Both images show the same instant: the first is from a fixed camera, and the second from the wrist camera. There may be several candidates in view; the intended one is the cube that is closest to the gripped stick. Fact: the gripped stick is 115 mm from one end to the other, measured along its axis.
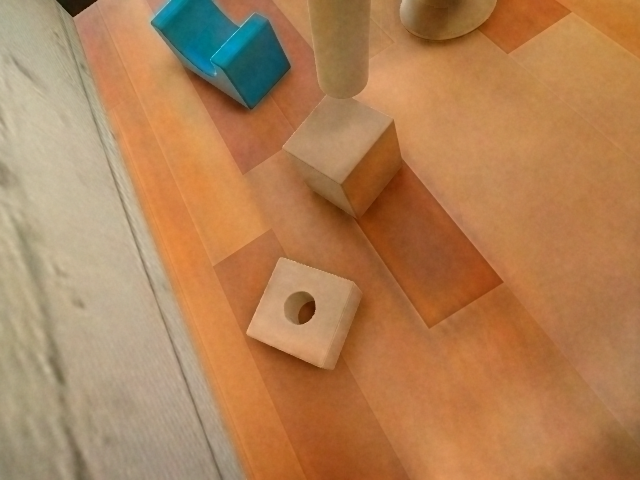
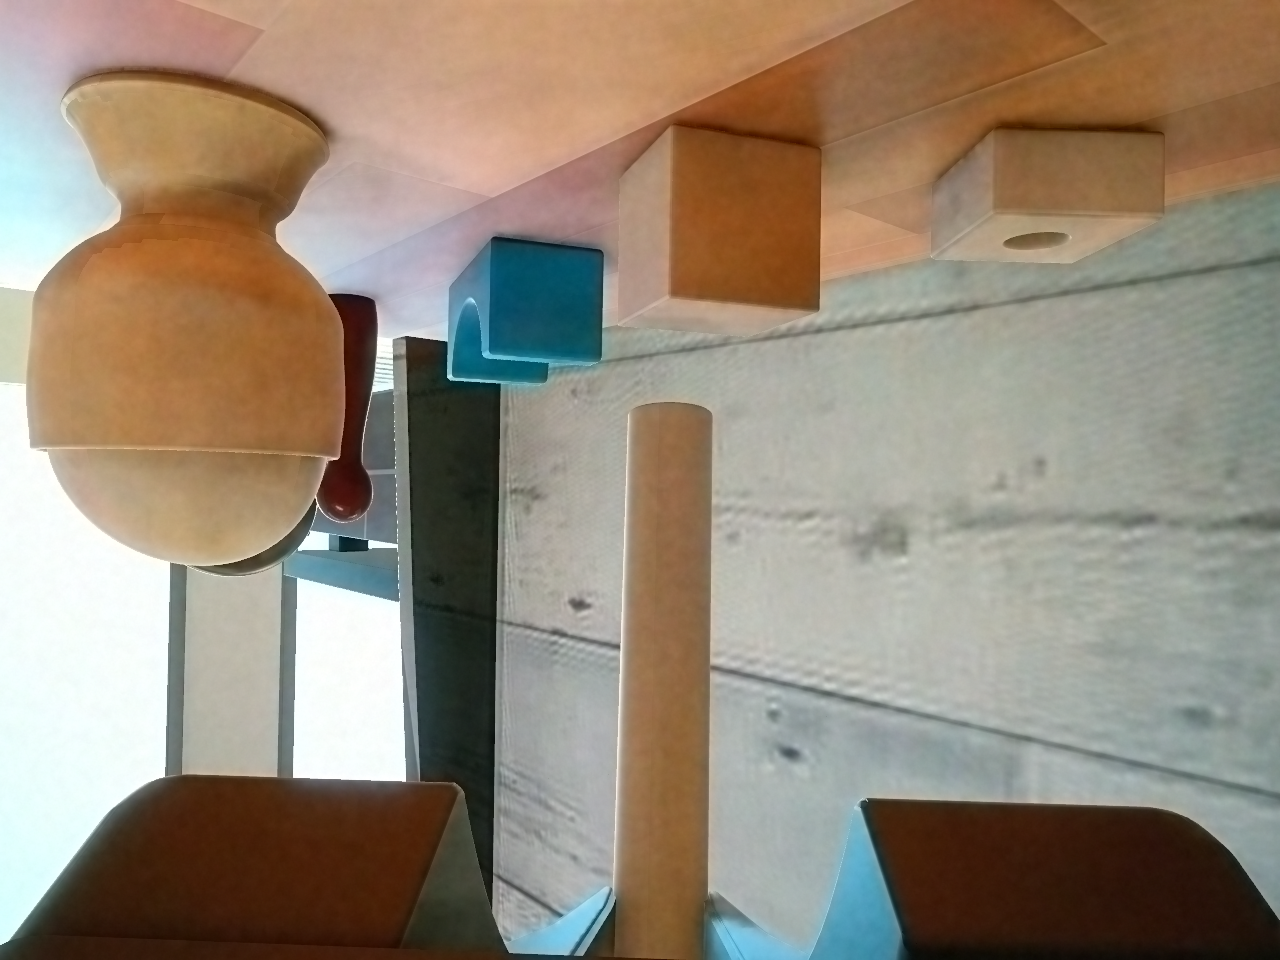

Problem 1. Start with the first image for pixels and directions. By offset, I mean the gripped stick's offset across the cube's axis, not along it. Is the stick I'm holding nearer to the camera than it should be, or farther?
It's farther than it should be.

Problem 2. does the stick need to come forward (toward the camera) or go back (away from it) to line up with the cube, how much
forward, 3.8 mm

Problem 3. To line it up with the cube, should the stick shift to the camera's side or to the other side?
the camera's side

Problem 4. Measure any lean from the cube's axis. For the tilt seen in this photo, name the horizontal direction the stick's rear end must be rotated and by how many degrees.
Left, 9°

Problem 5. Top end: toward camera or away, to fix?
away

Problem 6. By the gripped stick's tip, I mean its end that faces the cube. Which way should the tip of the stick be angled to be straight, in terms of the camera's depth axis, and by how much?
Toward the camera, 7°

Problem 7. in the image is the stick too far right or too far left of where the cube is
too far right

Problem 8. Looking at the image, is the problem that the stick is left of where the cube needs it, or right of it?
It's right of it.
